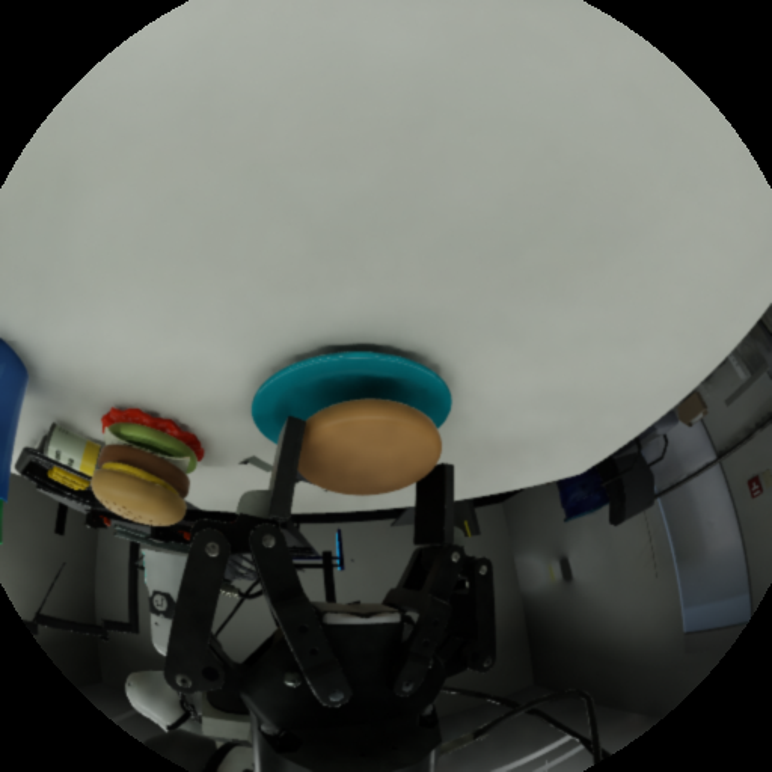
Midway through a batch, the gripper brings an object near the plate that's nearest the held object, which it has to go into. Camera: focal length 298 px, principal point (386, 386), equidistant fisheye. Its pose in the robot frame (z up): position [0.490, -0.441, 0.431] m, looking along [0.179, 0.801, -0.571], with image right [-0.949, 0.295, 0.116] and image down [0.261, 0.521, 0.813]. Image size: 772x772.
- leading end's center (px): (366, 446)
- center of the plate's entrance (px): (351, 422)
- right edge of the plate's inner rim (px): (440, 414)
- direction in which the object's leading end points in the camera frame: [-0.10, -0.68, 0.72]
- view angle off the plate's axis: 61°
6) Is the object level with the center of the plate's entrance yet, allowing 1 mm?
no
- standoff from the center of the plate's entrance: 0.0169 m
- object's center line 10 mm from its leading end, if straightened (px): (368, 466)
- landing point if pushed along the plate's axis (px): (363, 414)
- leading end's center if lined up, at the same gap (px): (354, 453)
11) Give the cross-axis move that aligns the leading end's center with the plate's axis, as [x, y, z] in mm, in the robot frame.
[8.1, 4.8, 0.0]
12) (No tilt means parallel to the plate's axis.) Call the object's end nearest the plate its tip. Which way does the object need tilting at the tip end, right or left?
Left
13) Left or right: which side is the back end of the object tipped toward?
Left
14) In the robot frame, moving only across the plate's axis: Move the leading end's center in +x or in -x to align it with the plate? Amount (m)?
0.0081 m +x
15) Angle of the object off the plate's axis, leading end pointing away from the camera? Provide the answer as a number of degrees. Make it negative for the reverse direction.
+11
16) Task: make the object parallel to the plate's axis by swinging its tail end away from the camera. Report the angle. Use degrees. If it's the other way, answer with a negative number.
+11
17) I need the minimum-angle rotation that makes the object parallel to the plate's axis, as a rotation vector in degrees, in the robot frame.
[-11, 2, 0]
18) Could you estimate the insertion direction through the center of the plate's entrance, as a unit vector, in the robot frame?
[0.00, 0.00, -1.00]
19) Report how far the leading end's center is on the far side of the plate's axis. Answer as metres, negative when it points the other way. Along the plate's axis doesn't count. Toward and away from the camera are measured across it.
-0.0072
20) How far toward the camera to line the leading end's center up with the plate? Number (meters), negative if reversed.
-0.0072
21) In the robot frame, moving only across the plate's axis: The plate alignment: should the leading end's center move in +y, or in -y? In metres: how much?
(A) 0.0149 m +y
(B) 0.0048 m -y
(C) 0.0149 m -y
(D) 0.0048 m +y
D
